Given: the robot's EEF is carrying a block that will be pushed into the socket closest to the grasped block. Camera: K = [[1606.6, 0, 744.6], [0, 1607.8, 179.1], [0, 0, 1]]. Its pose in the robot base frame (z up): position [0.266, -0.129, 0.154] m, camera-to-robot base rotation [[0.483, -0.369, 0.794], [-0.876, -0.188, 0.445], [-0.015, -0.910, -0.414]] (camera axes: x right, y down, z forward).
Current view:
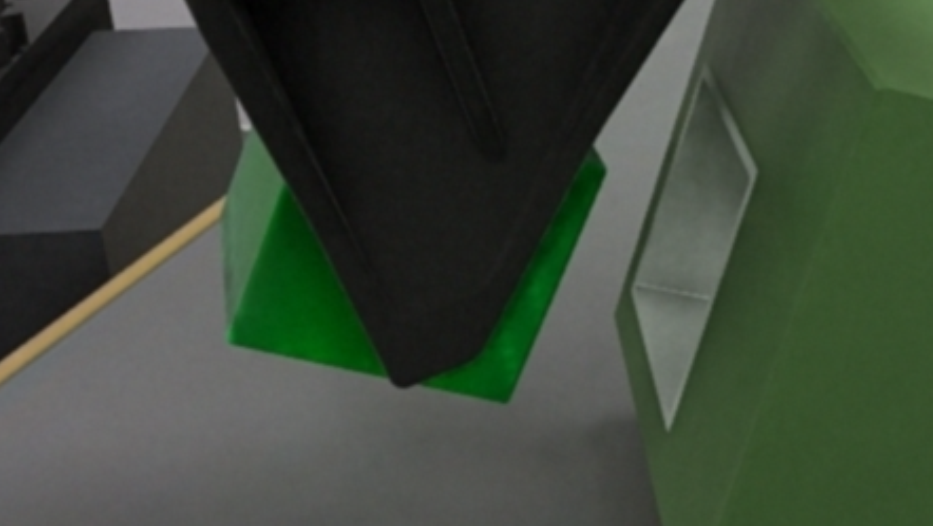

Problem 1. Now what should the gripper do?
Tilt the block's rear end 3° down in the image and 9° farther from the camera, pivoting on its leading end. Move the block 3.5 mm up in the image and 0.6 mm closer to the camera. Then push it straight in.

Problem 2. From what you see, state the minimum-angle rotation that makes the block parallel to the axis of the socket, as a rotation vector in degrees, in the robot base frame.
[-7, -2, -7]

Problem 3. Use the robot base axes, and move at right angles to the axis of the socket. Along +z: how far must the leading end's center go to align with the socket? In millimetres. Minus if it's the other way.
+3.2

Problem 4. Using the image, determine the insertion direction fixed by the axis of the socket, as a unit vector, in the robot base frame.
[0.60, -0.73, -0.32]

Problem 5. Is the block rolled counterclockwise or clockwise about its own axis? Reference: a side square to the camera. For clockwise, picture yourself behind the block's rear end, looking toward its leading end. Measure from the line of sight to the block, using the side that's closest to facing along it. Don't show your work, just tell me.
clockwise

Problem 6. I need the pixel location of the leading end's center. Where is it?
(530, 228)

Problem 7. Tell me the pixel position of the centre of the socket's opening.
(687, 237)

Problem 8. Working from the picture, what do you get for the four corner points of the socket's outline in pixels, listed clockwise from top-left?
(703, 75), (750, 178), (669, 415), (635, 285)

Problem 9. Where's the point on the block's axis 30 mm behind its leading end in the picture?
(330, 175)

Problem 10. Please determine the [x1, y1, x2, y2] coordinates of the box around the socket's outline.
[635, 75, 750, 415]

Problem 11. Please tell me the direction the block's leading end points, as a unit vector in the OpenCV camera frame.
[0.87, 0.26, 0.43]

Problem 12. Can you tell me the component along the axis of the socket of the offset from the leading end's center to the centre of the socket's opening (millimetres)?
23.3 mm

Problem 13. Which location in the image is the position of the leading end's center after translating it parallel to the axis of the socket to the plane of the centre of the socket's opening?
(681, 259)

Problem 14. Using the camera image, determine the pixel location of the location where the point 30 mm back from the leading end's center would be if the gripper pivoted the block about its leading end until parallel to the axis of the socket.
(323, 185)

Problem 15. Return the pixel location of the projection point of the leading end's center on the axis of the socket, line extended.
(536, 205)

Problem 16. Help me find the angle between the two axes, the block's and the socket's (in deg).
10°
